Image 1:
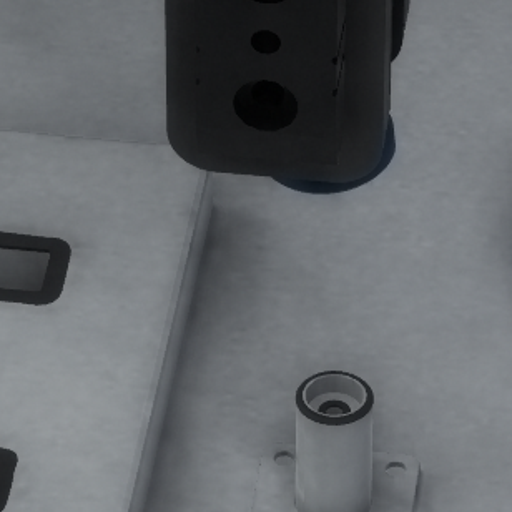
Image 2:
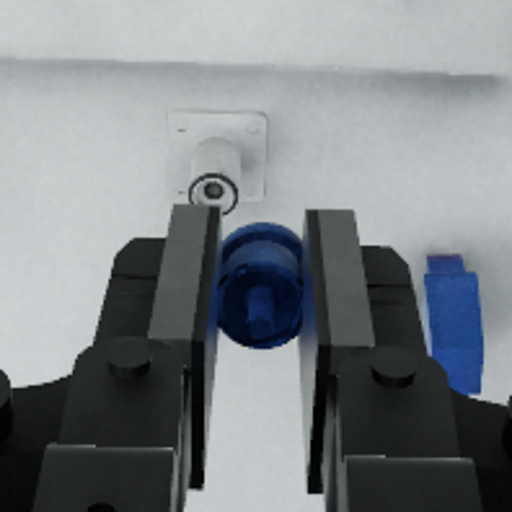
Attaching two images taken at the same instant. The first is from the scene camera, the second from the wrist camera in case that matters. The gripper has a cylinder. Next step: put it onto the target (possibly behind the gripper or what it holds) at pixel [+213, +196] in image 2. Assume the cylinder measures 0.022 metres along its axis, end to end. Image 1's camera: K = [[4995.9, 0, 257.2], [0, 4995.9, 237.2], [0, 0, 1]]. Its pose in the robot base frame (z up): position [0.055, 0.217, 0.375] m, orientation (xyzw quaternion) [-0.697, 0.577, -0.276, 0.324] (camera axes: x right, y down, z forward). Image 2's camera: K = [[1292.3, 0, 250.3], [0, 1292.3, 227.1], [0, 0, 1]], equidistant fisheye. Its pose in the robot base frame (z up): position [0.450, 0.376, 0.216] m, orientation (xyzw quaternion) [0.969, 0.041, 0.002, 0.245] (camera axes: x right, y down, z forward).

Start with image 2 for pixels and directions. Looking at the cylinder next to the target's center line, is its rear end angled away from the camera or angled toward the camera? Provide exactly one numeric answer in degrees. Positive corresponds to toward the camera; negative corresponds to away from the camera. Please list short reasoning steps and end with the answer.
If it were straight, the cylinder would be seen about 30° from end-on
It's seen about 22° from end-on
Its rear end leans 30 - 22 = 8° toward the camera, so its leading end points away from the camera
Final answer: 8
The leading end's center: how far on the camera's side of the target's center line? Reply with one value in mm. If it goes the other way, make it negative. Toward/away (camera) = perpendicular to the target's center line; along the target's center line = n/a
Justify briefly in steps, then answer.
Image 2: leading end at [262, 265], target at [213, 196]
Image 1: leading end at [328, 154], target at [334, 394]
Let g be the gap along the axis, d the offset away from image 2's camera, and s the offset to the right in image 2
s ≈ 8.2 mm
In image 2 it looks 9.5 mm out along the axis: 0.46 g + 0.89 d - 0.04 s = 9.5
In image 1 it looks 25.0 mm out along the axis: 0.75 g - 0.08 d + 0.66 s = 25.0
Solving: g = 25.9 mm, d = -2.3 mm
Final answer: 2.3
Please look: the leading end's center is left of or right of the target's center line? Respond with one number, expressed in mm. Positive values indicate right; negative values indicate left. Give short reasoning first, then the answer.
Leading end at [262, 265], target at [213, 196]
Gap along the axis ≈ 25.9 mm
Pushed straight on, it lands at [263, 186]
Its miss has a component of 49.4 px right
Scale that way ≈ 6.01 px/mm
Offset = 49.4 / 6.01 = 8.2 mm
Final answer: 8.2
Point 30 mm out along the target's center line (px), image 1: [339, 175]
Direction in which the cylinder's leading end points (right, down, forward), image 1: [0.12, 0.77, 0.62]
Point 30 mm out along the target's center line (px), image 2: [205, 289]
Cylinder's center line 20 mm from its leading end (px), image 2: [261, 321]
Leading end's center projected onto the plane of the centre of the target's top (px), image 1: [323, 342]
